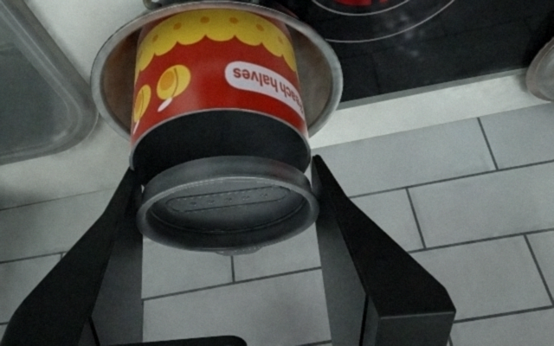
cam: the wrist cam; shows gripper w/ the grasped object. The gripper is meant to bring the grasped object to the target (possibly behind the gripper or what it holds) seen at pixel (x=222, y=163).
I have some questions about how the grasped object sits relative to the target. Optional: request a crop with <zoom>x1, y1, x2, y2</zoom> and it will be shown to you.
<zoom>40, 30, 330, 320</zoom>
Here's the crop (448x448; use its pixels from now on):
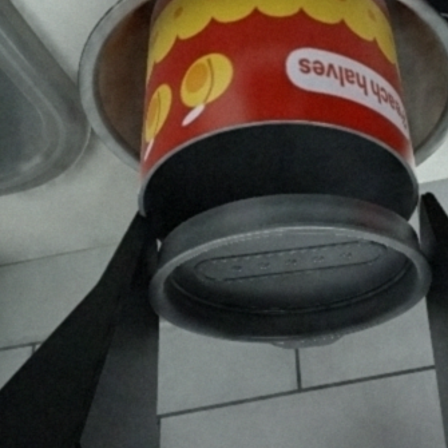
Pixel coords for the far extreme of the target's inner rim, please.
[286, 269]
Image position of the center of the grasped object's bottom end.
[290, 256]
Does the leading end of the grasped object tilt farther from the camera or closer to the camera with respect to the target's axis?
closer
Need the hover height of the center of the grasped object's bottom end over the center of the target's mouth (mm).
9.0
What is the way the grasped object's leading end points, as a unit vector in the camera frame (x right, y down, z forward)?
[-0.10, -0.88, 0.47]
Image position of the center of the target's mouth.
[281, 205]
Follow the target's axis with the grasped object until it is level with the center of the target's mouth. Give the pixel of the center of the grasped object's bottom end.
[288, 223]
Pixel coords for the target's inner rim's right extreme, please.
[413, 197]
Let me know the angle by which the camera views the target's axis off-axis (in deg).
57
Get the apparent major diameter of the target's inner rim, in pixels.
269
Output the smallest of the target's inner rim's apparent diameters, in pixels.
147
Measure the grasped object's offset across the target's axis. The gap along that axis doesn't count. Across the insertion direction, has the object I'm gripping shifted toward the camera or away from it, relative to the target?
It has shifted away from the camera.
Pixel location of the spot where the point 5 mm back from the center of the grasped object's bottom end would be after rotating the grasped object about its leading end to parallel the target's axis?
[291, 274]
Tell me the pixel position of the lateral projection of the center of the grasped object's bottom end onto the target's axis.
[283, 238]
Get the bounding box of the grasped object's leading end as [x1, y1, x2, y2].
[157, 190, 418, 306]
